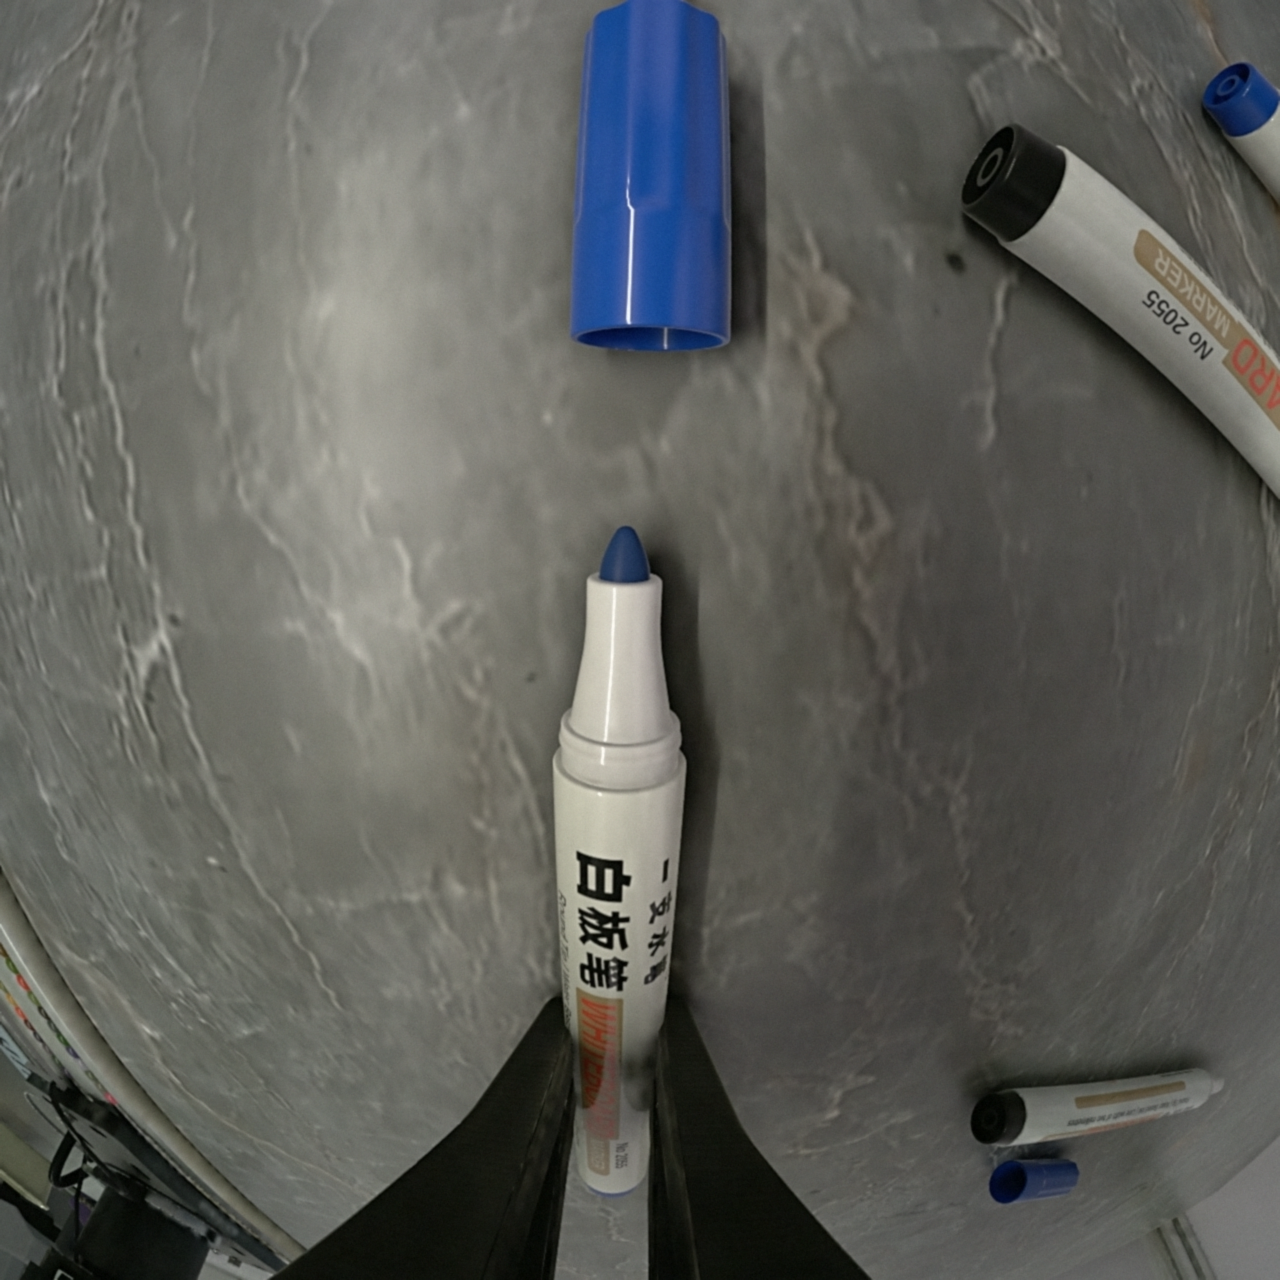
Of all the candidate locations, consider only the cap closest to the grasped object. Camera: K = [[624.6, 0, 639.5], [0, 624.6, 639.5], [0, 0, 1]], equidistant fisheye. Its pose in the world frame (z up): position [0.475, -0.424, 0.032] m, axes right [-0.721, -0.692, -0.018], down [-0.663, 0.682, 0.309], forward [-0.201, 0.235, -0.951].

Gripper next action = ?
It's lined up and straight, so slide it straight in.

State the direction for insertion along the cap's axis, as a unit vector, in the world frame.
[0.68, -0.73, 0.00]

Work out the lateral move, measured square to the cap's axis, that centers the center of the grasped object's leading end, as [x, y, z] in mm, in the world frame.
[-1.3, -1.2, -0.2]

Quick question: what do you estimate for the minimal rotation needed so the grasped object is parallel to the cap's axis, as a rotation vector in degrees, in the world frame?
[0, 0, 1]
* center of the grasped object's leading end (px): (626, 525)
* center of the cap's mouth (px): (649, 340)
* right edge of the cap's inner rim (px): (719, 342)
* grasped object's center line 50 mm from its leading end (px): (615, 938)
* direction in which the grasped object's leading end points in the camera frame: [0.04, -0.95, -0.31]
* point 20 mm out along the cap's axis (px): (645, 559)
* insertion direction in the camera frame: [0.02, -0.95, -0.31]
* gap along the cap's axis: 16.9 mm
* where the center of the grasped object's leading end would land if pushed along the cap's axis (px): (629, 339)
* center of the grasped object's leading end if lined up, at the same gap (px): (646, 525)
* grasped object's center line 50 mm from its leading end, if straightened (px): (622, 939)
